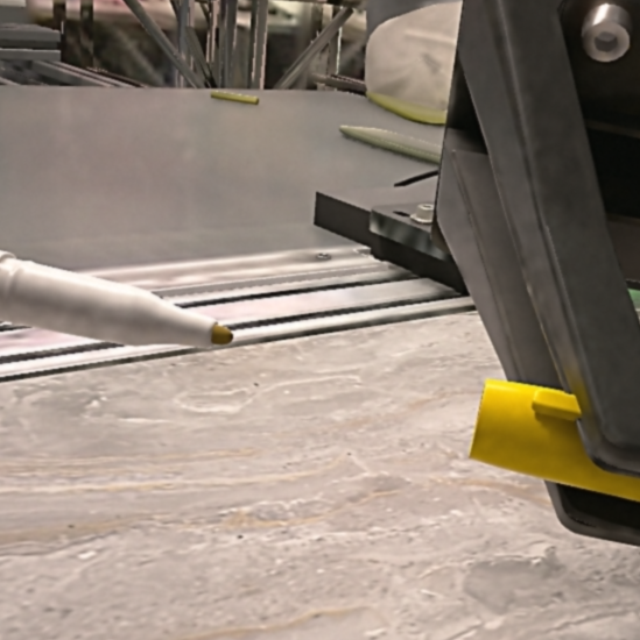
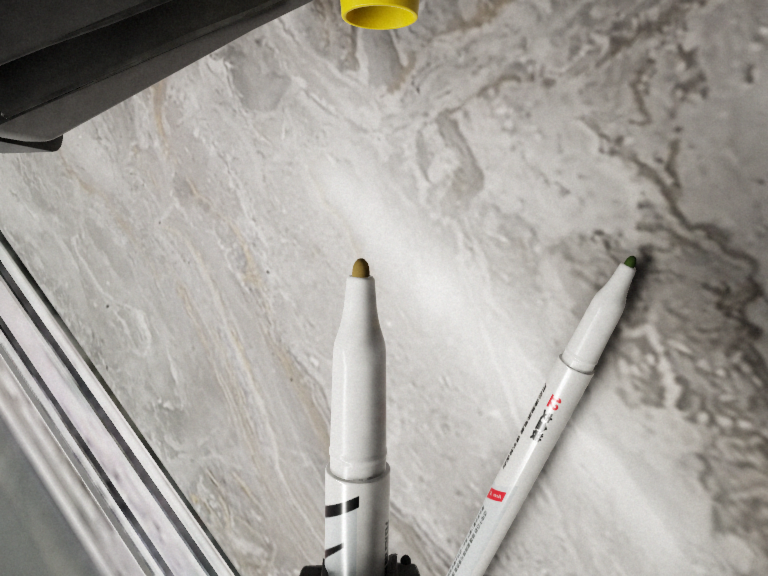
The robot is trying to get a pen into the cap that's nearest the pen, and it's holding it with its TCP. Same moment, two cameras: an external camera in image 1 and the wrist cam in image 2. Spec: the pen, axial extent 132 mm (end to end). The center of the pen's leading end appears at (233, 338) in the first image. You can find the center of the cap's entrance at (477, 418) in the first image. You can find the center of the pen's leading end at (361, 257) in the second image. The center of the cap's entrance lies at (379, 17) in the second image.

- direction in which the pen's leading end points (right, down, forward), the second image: [0.02, -0.99, -0.15]
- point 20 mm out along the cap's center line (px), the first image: (330, 386)
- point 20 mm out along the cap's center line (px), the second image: (378, 161)
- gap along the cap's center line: 34 mm
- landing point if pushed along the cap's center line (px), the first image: (483, 392)

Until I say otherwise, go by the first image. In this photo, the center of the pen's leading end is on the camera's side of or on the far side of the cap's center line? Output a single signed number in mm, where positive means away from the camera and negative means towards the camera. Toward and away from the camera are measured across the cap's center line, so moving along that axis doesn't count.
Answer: -1
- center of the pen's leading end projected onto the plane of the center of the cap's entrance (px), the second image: (362, 11)
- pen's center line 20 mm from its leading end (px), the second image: (359, 390)
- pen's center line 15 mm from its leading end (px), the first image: (126, 315)

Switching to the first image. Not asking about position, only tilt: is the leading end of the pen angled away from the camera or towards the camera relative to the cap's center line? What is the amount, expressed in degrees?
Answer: 1 degree towards

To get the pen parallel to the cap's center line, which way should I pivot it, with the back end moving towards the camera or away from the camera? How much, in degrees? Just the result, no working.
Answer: 1 degree towards

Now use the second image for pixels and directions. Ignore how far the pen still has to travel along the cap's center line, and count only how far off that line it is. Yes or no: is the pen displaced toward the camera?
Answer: Yes

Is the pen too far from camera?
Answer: No

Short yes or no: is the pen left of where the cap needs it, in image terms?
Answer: Yes

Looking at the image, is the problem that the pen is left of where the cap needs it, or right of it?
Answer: It's left of it.
